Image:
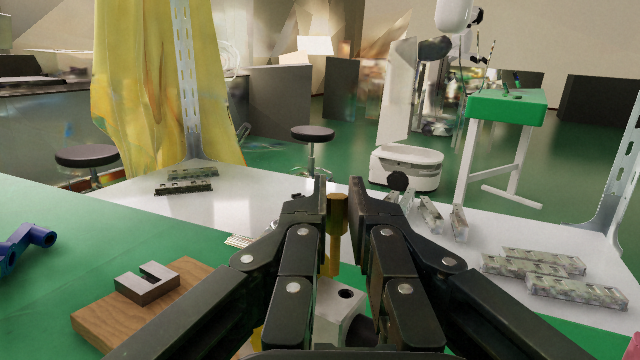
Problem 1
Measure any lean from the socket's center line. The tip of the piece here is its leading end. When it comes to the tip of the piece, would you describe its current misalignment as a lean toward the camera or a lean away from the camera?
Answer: Toward
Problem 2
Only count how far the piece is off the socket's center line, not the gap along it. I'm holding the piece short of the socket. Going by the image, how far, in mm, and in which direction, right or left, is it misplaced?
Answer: 6 mm, left
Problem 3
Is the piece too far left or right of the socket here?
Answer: left
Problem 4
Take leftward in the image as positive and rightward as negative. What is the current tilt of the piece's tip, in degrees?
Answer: -2°
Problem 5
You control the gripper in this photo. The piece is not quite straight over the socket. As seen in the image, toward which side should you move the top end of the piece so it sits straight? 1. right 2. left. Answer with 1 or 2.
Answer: 1
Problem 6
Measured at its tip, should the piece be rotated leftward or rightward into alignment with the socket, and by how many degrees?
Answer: Leftward, 2°
